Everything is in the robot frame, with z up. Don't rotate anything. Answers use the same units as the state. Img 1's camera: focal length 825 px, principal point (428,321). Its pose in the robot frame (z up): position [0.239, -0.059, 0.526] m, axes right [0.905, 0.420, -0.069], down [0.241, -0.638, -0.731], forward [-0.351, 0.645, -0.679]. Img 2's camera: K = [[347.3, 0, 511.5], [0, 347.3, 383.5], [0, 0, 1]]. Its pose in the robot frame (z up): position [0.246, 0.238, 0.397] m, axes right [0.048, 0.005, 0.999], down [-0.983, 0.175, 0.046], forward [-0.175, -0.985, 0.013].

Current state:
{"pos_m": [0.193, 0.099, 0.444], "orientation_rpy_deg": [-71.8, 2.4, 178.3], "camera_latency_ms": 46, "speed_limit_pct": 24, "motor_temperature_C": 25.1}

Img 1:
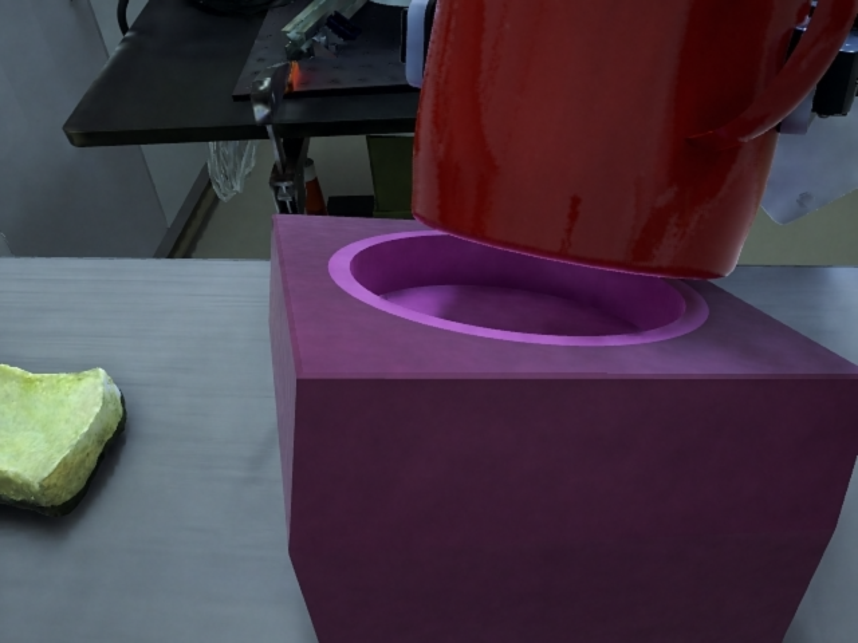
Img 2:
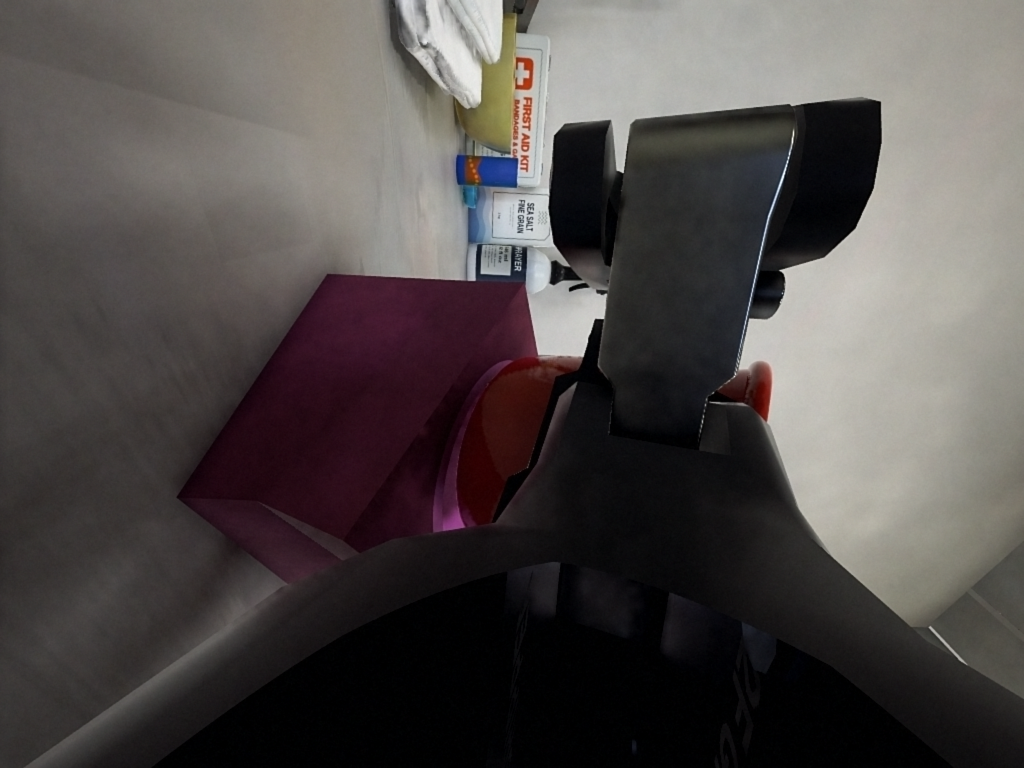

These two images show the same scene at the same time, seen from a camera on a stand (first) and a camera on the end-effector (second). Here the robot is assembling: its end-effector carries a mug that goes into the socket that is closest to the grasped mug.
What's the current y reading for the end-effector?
0.099
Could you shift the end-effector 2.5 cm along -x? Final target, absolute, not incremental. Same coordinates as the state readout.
[0.168, 0.099, 0.444]
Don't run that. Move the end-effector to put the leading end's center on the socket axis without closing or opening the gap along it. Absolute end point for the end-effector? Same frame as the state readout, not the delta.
[0.182, 0.096, 0.445]
